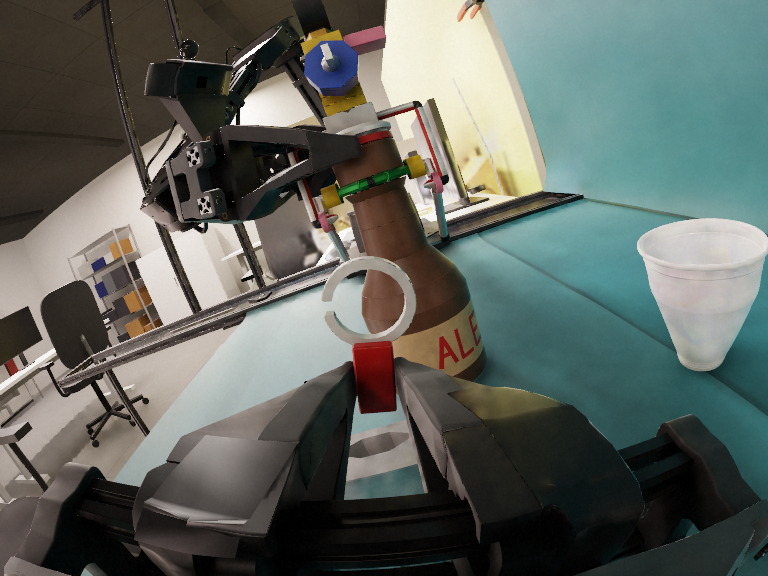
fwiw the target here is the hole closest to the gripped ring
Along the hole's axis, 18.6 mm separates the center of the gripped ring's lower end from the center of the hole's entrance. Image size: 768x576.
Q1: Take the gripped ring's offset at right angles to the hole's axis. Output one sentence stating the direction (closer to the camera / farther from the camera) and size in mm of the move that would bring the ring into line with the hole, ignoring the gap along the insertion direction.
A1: Move it 2.2 mm farther from the camera.

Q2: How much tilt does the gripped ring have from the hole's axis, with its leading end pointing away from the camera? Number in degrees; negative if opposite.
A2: 6

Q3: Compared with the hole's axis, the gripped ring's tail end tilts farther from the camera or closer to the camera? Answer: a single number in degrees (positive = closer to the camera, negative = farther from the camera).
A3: 6

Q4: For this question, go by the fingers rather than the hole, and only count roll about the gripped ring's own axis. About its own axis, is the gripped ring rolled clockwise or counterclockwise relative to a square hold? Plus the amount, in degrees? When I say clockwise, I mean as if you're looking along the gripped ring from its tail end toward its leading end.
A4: 0°

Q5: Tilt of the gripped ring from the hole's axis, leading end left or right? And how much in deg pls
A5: Left, 14°

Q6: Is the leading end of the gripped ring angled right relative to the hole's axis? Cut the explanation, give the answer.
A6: No
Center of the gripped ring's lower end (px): [378, 405]
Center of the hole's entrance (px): [375, 444]
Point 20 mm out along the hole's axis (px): [357, 408]
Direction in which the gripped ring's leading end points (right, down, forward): [0.07, 0.95, 0.31]
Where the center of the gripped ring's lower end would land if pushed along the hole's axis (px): [393, 440]
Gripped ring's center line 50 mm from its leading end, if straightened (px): [328, 287]
